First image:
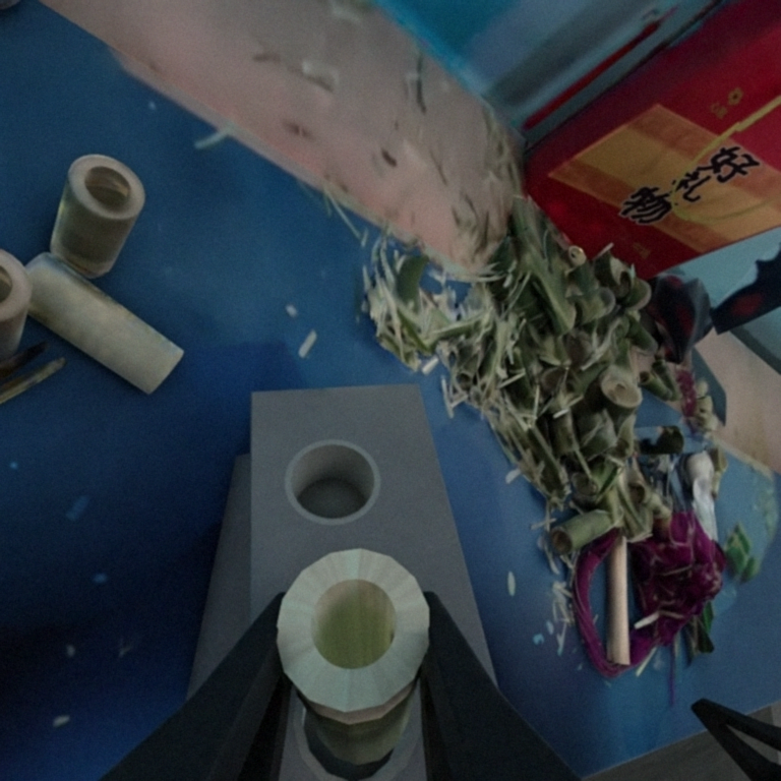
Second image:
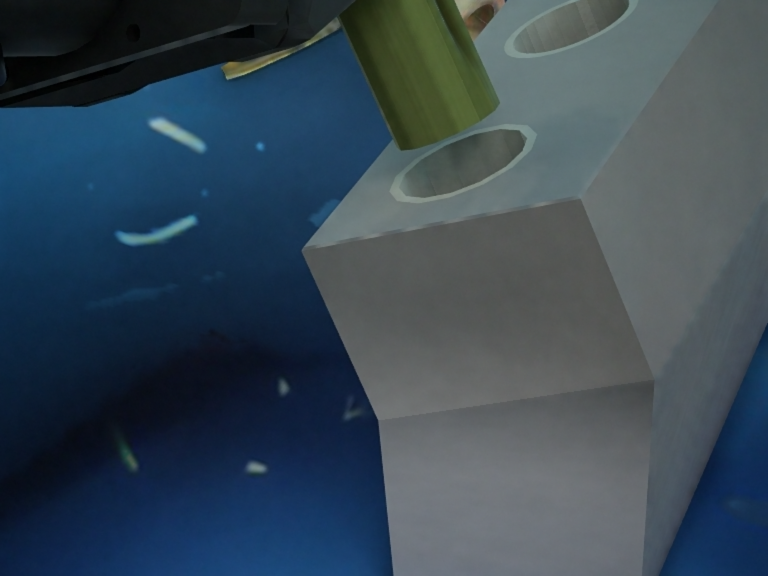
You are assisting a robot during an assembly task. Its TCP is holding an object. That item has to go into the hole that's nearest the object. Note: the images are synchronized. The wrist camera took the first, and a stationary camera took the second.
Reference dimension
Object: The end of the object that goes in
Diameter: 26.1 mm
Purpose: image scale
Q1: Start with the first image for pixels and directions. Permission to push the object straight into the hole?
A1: Not yet. Swing the object's tail end 6° to the right and 5° toward the bottom of the picture, pivoting on its leading end. Then slide it straight in.
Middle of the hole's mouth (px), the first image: (358, 710)
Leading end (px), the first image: (361, 704)
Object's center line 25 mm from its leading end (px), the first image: (359, 680)
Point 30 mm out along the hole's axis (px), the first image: (367, 695)
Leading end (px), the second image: (448, 125)
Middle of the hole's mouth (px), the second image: (462, 162)
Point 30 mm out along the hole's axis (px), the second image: (414, 48)
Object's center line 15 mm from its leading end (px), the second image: (421, 66)
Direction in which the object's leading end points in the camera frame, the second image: [0.41, 0.88, 0.24]
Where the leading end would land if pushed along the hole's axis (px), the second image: (464, 162)
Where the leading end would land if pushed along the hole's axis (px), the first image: (358, 708)

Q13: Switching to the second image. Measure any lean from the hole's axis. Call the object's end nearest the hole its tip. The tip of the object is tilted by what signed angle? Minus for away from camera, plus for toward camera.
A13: +8°

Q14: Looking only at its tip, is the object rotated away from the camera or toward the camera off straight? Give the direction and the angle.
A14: Toward the camera, 8°
